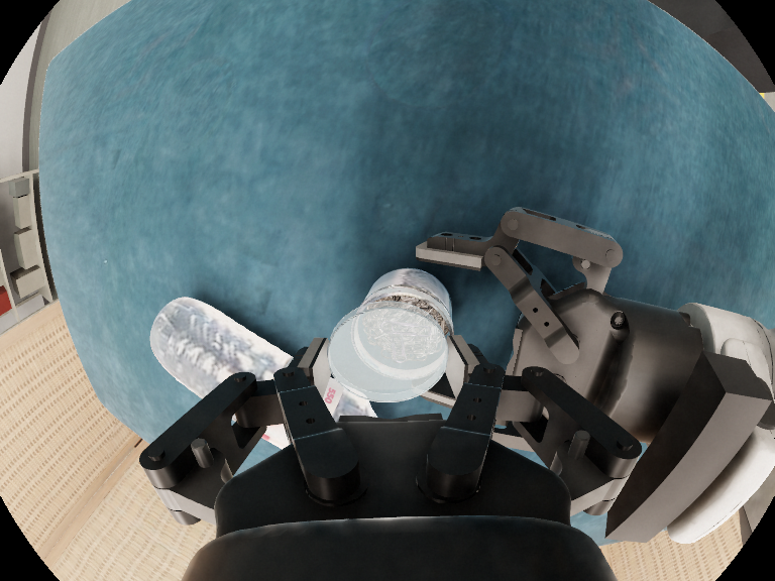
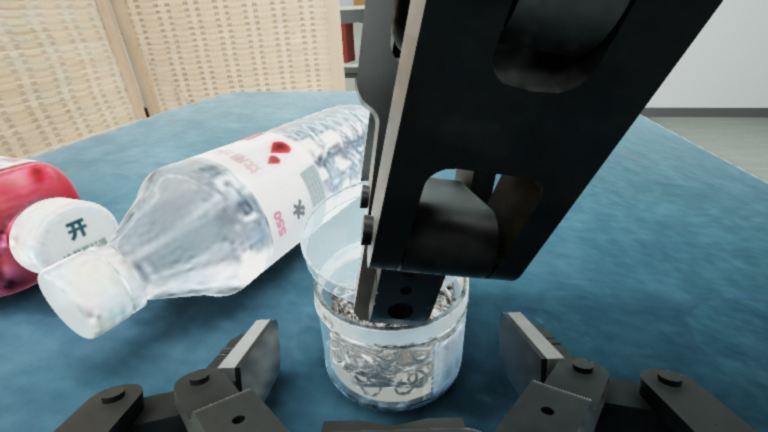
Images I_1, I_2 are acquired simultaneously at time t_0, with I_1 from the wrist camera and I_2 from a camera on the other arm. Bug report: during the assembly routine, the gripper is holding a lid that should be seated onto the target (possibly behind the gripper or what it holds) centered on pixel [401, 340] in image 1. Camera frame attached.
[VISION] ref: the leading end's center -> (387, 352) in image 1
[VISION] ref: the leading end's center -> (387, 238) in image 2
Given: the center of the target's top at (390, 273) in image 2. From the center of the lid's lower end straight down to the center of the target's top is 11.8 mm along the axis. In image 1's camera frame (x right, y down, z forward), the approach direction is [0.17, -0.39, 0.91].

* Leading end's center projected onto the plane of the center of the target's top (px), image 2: (388, 264)
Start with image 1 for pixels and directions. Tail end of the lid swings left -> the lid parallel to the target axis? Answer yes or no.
Yes
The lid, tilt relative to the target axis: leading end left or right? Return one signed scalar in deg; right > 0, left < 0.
-11
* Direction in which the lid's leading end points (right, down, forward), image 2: [0.08, 0.77, 0.63]
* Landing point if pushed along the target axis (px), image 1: (391, 340)
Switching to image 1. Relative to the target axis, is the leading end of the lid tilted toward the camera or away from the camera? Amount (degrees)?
Toward, 1 degree
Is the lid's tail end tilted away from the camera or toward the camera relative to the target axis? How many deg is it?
Away, 1 degree
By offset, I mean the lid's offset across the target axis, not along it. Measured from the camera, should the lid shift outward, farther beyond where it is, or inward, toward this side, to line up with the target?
Inward
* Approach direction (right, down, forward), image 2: [0.03, 0.88, 0.47]
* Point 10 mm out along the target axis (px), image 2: (390, 251)
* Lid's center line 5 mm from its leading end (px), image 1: (387, 358)
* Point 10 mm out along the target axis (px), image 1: (398, 350)
